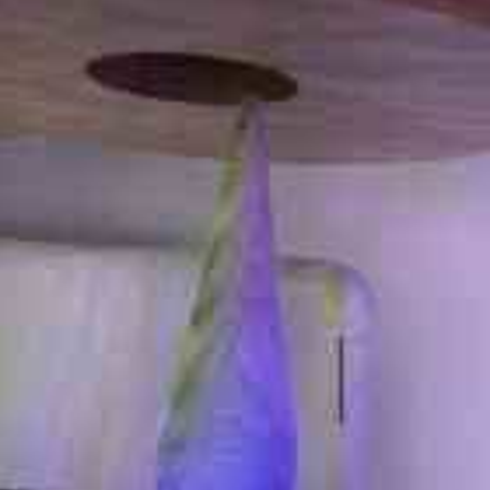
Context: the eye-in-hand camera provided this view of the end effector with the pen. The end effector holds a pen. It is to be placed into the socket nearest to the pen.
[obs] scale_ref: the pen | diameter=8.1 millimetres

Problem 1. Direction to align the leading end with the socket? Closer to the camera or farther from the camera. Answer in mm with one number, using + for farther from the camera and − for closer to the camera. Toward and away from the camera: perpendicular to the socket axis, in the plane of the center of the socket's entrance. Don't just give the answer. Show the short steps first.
Leading end at (252, 96), socket at (192, 80)
Gap along the axis ≈ 0.9 mm
Pushed straight in, it lands at (253, 81)
Its miss has a component of 4.0 px closer to the camera
Scale that way ≈ 3.76 px/mm
Offset = 4.0 / 3.76 = 1.1 mm
Answer: 1.1
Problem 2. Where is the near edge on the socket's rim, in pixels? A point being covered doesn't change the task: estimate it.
(193, 53)
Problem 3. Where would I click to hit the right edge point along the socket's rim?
(301, 90)
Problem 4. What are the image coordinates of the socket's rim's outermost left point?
(82, 69)
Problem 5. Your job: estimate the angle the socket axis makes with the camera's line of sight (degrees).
77 degrees
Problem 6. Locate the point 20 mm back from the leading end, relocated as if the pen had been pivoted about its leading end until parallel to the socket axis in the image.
(220, 435)
